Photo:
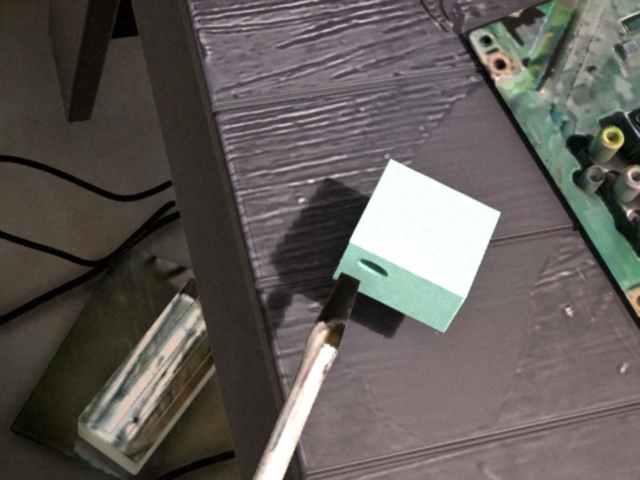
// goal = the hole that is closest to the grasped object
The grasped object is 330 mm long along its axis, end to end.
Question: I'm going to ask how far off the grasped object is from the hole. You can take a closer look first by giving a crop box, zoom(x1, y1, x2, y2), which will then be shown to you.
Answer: zoom(300, 250, 420, 370)
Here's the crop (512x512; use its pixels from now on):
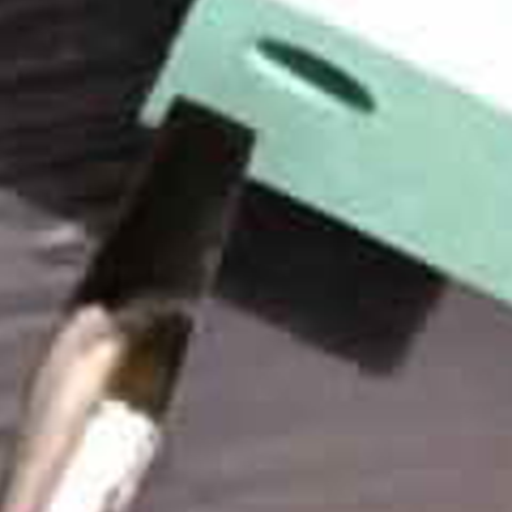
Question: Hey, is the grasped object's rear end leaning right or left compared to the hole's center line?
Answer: Right
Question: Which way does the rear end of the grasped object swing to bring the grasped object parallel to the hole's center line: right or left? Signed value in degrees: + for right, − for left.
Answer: -3
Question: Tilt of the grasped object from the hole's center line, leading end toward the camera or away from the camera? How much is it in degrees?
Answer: 6 degrees toward
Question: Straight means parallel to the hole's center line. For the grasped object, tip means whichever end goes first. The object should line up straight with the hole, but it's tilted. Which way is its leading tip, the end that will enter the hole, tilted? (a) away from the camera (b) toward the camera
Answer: b
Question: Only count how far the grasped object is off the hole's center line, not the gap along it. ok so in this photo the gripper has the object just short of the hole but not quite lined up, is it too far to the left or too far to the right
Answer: too far to the left
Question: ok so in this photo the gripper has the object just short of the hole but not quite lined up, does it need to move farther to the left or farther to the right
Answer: farther to the right
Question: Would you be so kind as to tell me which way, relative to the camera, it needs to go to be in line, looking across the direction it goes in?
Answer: Toward the camera
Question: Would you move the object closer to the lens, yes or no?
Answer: Yes
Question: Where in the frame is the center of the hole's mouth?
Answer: (308, 76)
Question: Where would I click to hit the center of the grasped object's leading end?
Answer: (216, 114)
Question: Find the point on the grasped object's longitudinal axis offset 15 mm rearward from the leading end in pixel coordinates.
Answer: (141, 296)
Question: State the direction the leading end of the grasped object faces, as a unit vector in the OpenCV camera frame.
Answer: [0.33, -0.77, 0.55]
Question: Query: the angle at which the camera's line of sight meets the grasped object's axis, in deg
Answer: 58
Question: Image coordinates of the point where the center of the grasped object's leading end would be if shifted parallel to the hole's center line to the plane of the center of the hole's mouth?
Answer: (232, 82)
